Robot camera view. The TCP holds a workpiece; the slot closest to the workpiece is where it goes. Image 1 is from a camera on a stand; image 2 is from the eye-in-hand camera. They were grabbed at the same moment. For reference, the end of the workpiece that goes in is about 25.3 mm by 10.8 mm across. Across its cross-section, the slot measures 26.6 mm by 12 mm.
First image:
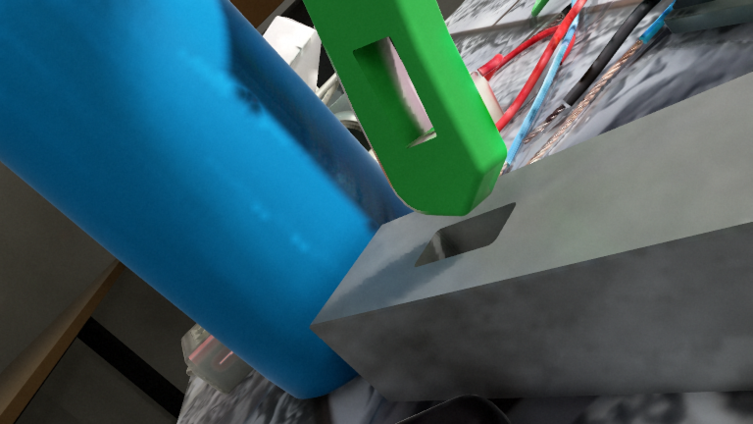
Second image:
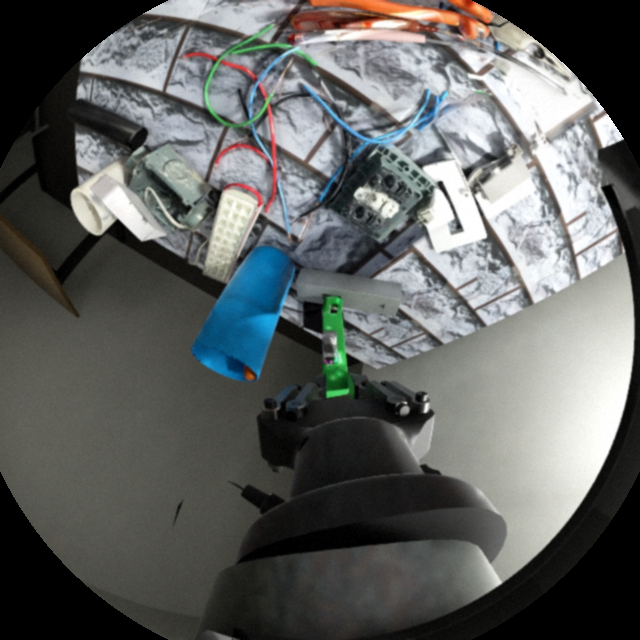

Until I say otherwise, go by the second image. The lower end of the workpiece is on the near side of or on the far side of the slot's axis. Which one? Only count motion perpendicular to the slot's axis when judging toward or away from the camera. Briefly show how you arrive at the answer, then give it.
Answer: The second image: leading end at [332, 299], slot at [331, 297]
The first image: leading end at [462, 208], slot at [462, 236]
Let g be the gap along the axis, d the offset away from the second image's camera, and s the offset to the right in the second image
s ≈ 2.2 mm
In the second image it looks 1.3 mm out along the axis: 0.77 g + 0.64 d = 1.3
In the first image it looks 4.1 mm out along the axis: 0.94 g - 0.17 d - 0.31 s = 4.1
Solving: g = 4.5 mm, d = -3.4 mm
Answer: near side
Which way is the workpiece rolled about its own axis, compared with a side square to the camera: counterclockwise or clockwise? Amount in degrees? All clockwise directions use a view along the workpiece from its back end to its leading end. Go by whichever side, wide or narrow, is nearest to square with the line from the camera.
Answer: clockwise, 2 deg
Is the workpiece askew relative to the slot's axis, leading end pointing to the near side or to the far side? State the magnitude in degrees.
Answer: far side, 16 deg
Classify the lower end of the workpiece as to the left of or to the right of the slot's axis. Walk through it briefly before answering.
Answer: Leading end at [332, 299], slot at [331, 297]
Gap along the axis ≈ 4.5 mm
Pushed straight in, it lands at [333, 296]
Its miss has a component of 1.6 px right
Scale that way ≈ 0.73 px/mm
Offset = 1.6 / 0.73 = 2.2 mm
Answer: right
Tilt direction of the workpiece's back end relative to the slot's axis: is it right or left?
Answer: right
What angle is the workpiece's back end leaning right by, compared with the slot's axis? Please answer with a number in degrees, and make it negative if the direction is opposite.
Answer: 8
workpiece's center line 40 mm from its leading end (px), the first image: [379, 24]
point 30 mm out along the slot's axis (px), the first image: [362, 131]
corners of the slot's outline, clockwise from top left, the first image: [437, 229], [518, 200], [493, 244], [411, 268]
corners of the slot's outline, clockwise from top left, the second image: [321, 293], [341, 296], [340, 302], [321, 298]
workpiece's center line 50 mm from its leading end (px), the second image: [332, 323]
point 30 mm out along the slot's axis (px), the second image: [326, 314]
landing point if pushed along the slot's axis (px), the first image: [476, 223]
